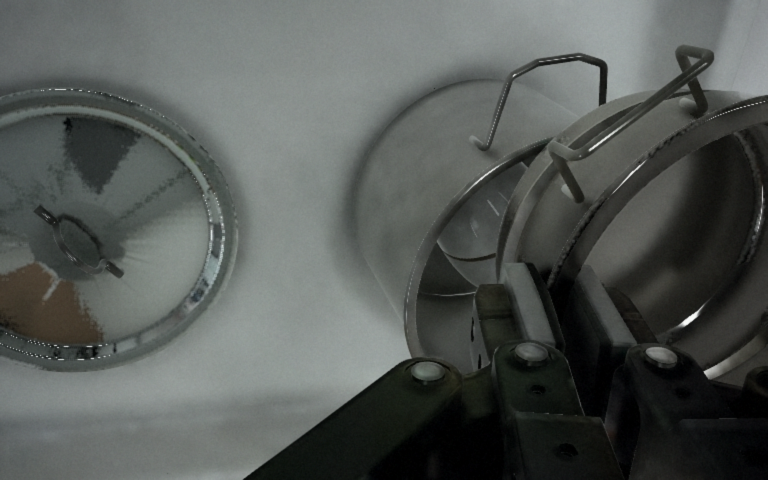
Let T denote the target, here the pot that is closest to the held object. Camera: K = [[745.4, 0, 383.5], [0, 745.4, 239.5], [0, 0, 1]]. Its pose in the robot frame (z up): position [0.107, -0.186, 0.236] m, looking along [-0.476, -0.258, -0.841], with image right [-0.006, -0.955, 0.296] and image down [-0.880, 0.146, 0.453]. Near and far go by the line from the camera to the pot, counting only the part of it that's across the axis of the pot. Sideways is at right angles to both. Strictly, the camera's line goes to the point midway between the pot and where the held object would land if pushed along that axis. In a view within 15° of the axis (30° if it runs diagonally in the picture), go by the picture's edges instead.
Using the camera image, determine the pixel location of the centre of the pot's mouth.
(559, 288)
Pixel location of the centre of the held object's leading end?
(631, 233)
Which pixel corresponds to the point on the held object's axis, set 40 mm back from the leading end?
(723, 305)
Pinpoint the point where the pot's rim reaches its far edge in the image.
(638, 353)
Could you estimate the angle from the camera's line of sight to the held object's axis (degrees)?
40°
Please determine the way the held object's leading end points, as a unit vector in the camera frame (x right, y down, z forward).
[-0.23, -0.42, 0.88]
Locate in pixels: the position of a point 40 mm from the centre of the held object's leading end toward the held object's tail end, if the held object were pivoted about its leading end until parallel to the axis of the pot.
(731, 310)
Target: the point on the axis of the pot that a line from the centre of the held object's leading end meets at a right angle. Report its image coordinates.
(575, 305)
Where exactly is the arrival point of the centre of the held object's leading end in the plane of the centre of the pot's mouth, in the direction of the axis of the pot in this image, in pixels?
(612, 218)
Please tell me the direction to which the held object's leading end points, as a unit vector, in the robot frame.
[-0.05, -0.06, -1.00]
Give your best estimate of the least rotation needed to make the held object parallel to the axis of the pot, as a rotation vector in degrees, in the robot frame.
[4, -3, 0]
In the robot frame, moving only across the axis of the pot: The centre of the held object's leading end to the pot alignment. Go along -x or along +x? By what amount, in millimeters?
-x, 21 mm
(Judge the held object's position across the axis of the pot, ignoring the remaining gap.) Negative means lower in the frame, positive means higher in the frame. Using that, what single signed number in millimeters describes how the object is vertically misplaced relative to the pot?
+25 mm
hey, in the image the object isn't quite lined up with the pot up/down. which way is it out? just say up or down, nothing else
up
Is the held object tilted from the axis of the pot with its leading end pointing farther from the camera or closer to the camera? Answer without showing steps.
farther
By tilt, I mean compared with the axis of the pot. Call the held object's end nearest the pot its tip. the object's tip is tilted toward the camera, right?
no
